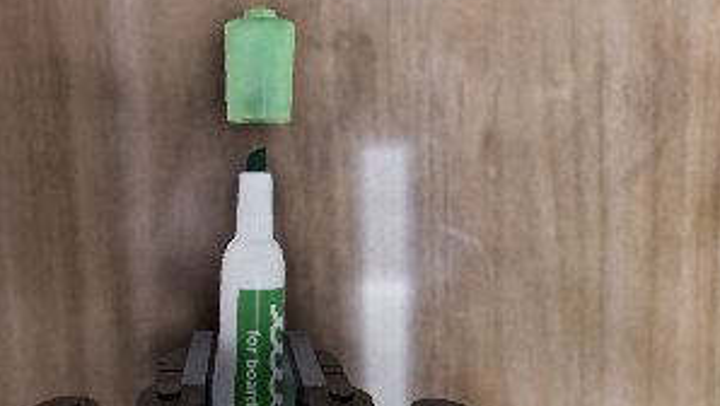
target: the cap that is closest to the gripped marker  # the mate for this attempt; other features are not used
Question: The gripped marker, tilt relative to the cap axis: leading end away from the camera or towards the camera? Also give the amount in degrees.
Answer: 1 degree away

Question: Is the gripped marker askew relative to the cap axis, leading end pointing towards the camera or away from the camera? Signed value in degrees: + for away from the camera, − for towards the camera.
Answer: 1

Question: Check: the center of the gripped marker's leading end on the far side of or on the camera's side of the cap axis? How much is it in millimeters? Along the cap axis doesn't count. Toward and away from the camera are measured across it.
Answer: Can't tell exactly from this view: probably between 16.0 mm to the camera's side and 14.0 mm to the far side. A closer look or another angle would help.

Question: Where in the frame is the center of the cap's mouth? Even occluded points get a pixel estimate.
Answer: [258, 120]

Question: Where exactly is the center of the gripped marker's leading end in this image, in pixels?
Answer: [259, 146]

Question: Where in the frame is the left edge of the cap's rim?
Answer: [239, 120]

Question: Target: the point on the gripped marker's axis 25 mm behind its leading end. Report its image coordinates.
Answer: [257, 244]

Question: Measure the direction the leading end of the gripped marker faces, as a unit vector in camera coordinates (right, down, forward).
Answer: [0.03, -1.00, -0.08]

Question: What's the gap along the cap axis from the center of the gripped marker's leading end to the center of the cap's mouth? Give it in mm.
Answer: 6.3 mm

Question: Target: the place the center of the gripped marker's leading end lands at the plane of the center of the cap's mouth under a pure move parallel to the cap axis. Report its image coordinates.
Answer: [260, 121]

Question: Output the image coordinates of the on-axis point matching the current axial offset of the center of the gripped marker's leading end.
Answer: [258, 146]
